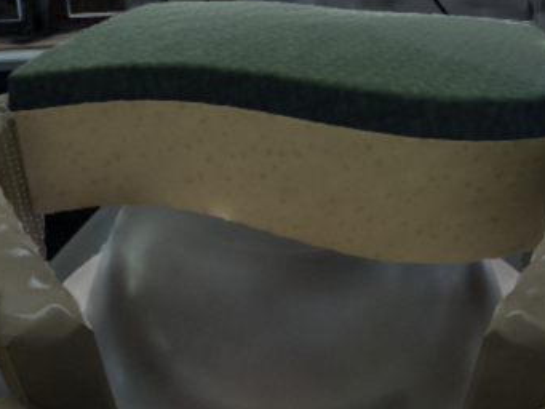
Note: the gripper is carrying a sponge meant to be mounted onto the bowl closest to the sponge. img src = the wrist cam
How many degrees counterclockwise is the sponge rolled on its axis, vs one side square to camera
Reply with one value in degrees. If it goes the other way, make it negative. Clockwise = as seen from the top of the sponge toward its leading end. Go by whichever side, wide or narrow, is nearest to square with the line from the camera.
-15
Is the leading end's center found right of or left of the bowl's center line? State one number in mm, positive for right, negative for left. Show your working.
Leading end at (292,163), bowl at (292,183)
Gap along the axis ≈ 7.4 mm
Pushed straight on, it lands at (293,193)
Its miss has a component of 1.1 px right
Scale that way ≈ 4.27 px/mm
Offset = 1.1 / 4.27 = 0.3 mm
So: 0.3
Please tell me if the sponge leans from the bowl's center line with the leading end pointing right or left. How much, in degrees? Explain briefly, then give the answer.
Leading end at (292,163)
30 mm back along its center line: (292,32)
If it were straight, that would be at (291,32)
The difference has a component of 0.6 px right
At about 4.79 px/mm, that's 0.6 / 4.79 = 0.1 mm
Its top leans asin(0.1 / 30) = 0° that way
So: 0°
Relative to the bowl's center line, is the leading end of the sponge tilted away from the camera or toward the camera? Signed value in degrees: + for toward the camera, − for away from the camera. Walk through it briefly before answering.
If it were straight, the sponge would be seen about 66° from end-on
It's seen about 67° from end-on
Its top leans 67 - 66 = 1° away from the camera, so its leading end points toward the camera
So: 1
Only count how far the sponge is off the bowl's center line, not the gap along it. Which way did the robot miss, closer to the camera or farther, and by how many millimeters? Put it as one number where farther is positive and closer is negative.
-5.6 mm
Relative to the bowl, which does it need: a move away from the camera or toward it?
away
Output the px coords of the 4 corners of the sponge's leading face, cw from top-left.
(7,215), (164,100), (508,128), (533,285)
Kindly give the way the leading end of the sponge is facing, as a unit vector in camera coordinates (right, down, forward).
[-0.01, 0.90, 0.44]
